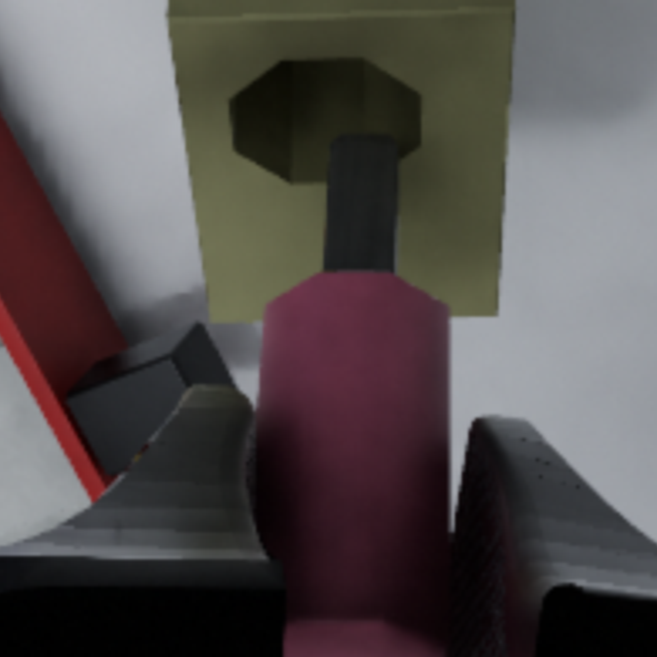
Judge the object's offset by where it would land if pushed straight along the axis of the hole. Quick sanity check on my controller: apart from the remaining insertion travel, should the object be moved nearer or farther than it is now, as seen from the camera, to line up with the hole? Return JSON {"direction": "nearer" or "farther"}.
{"direction": "nearer"}

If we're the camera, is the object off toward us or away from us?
away from us

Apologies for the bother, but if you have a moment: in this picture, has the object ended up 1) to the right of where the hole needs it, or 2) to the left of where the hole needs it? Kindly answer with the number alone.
1

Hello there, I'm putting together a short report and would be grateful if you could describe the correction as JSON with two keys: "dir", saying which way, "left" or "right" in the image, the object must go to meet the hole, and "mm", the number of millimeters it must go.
{"dir": "left", "mm": 4.7}

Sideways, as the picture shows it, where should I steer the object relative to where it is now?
Further left

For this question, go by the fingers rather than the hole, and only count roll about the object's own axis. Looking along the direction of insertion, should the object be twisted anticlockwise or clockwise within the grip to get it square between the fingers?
clockwise

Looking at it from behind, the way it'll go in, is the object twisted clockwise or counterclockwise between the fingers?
counterclockwise

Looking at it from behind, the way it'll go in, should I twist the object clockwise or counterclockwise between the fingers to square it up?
clockwise

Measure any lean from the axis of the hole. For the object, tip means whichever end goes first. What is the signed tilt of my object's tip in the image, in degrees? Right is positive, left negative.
3°

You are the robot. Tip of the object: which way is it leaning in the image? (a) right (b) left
a
